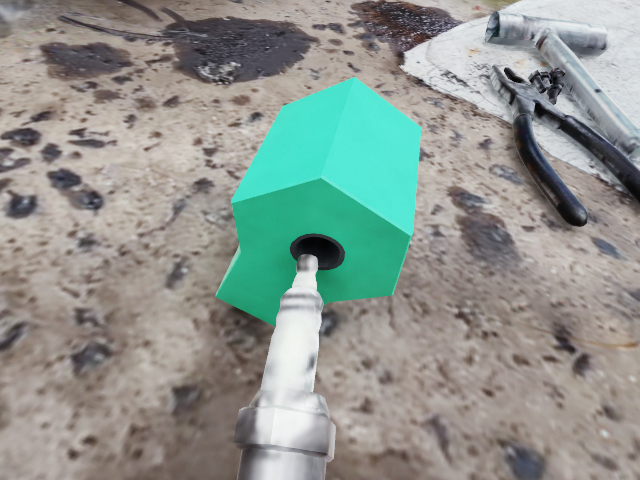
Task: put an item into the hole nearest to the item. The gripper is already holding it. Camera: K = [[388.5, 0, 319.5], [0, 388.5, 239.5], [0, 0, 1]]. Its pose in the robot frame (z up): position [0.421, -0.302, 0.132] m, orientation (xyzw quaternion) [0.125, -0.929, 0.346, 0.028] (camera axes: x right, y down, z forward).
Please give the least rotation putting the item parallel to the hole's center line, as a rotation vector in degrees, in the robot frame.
[7, 0, -7]
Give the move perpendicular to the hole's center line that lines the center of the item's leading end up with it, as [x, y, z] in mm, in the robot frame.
[-1.9, 0.0, 0.3]
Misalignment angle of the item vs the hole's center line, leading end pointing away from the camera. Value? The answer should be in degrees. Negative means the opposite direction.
-7
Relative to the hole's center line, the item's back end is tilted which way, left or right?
right
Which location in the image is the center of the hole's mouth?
x=317, y=252
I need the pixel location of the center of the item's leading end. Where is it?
x=308, y=259
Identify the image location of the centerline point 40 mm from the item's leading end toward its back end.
x=282, y=420
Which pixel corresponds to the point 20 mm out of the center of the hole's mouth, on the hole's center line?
x=299, y=315
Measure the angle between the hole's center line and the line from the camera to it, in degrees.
51°
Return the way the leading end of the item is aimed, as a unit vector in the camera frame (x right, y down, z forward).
[0.12, -0.83, 0.55]
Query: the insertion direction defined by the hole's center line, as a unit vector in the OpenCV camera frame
[0.21, -0.73, 0.65]
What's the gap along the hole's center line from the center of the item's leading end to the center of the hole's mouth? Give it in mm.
2.7 mm
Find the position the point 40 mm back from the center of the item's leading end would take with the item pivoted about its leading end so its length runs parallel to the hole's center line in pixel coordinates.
x=261, y=409
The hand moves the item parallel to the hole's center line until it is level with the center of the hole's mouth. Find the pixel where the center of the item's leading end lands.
x=310, y=251
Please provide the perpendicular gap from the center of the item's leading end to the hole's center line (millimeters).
1.9 mm
